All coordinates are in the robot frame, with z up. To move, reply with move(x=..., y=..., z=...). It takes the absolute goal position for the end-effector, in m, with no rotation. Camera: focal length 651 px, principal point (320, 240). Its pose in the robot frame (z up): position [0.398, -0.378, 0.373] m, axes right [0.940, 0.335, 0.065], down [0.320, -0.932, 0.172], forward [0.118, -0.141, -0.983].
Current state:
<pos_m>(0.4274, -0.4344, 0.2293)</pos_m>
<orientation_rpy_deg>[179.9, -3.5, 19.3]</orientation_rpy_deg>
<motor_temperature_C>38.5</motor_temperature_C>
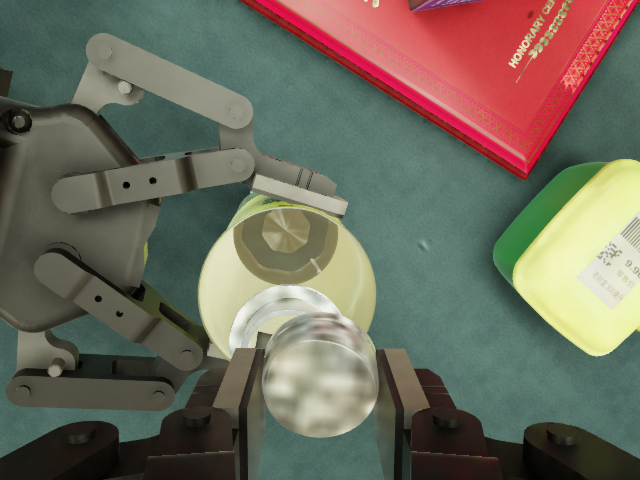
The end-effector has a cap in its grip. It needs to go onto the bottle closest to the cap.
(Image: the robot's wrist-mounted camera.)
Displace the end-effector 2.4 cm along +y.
move(x=0.4274, y=-0.4104, z=0.2293)
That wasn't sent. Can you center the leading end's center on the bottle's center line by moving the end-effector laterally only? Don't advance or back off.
move(x=0.4203, y=-0.4369, z=0.2293)
